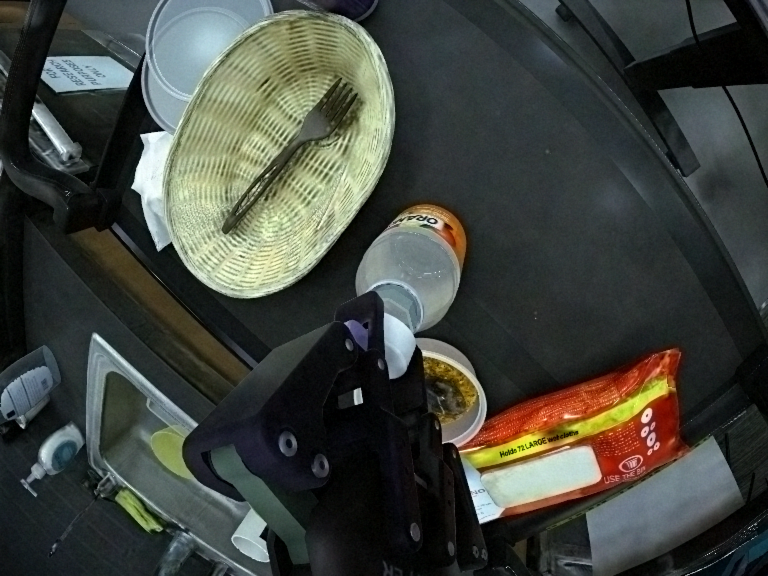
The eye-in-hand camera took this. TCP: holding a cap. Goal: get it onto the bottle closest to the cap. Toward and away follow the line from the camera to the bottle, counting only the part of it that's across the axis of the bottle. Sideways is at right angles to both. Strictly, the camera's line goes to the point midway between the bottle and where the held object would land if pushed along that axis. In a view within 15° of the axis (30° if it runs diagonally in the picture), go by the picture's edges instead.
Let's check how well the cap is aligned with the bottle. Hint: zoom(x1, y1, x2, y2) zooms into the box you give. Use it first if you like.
zoom(310, 270, 440, 400)
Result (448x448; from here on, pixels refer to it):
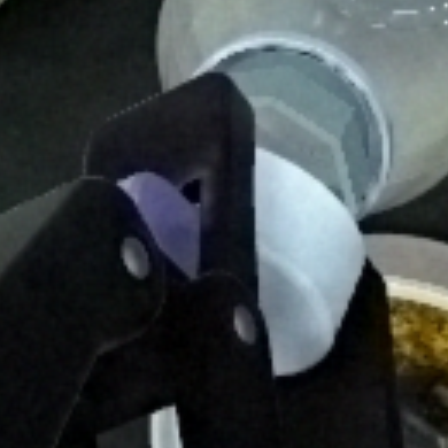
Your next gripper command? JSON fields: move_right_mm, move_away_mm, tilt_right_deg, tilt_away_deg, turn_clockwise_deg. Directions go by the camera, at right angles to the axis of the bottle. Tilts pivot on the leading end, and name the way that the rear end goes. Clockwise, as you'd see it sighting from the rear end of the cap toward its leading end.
{"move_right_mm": -0.4, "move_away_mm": -0.1, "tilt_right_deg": -1, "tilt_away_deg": -22, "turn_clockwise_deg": 0}
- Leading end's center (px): (243, 222)
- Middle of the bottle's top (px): (257, 188)
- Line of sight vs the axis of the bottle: 32.4 degrees
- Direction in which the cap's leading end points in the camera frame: [0.35, -0.68, 0.65]
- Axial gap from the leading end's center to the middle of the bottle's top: 9.1 mm
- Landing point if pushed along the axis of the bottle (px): (259, 189)
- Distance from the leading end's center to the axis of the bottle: 0.4 mm
